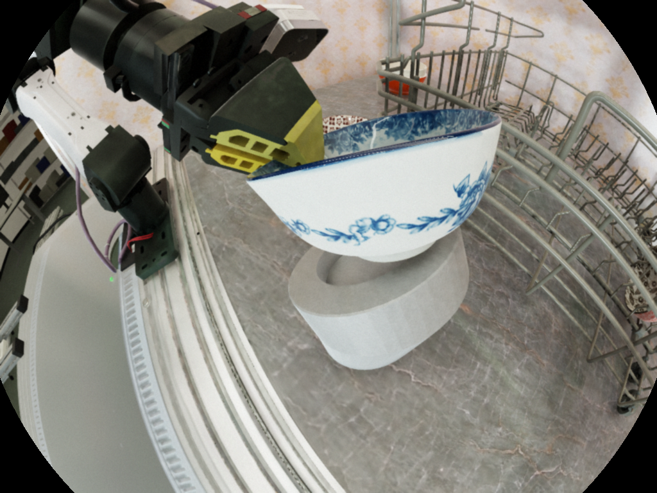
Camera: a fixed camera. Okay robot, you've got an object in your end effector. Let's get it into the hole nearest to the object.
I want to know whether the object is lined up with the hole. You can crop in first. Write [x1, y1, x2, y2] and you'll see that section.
[220, 20, 590, 390]
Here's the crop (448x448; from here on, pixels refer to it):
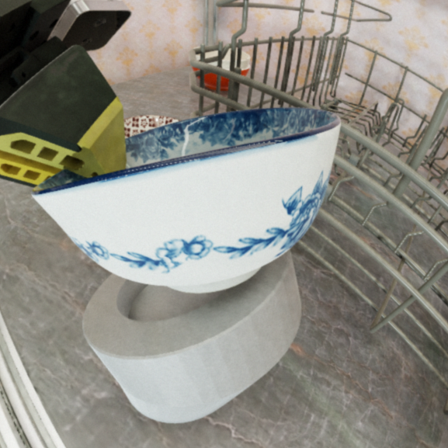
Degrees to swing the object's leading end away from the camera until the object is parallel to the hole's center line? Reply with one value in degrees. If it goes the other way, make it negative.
-4
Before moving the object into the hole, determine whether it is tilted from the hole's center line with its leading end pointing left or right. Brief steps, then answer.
Leading end at (211, 259)
50 mm back along its center line: (183, 147)
If it were straight, that would be at (164, 153)
The difference has a component of 18.7 px right
At about 2.58 px/mm, that's 18.7 / 2.58 = 7.2 mm
Its tail end leans asin(7.2 / 50) = 8° that way, so its leading end points left
Answer: left
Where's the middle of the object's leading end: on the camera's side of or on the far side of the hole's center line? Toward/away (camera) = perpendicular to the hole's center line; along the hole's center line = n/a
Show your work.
Leading end at (211, 259), hole at (178, 273)
Gap along the axis ≈ 6.4 mm
Pushed straight in, it lands at (215, 271)
Its miss has a component of 13.5 px towards the camera
Scale that way ≈ 1.0 px/mm
Offset = 13.5 / 1.0 = 13.5 mm
Answer: camera's side
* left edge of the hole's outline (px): (116, 300)
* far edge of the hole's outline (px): (170, 247)
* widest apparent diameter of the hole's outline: 140 px
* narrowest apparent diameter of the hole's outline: 66 px
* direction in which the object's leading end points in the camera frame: [0.31, 0.82, 0.48]
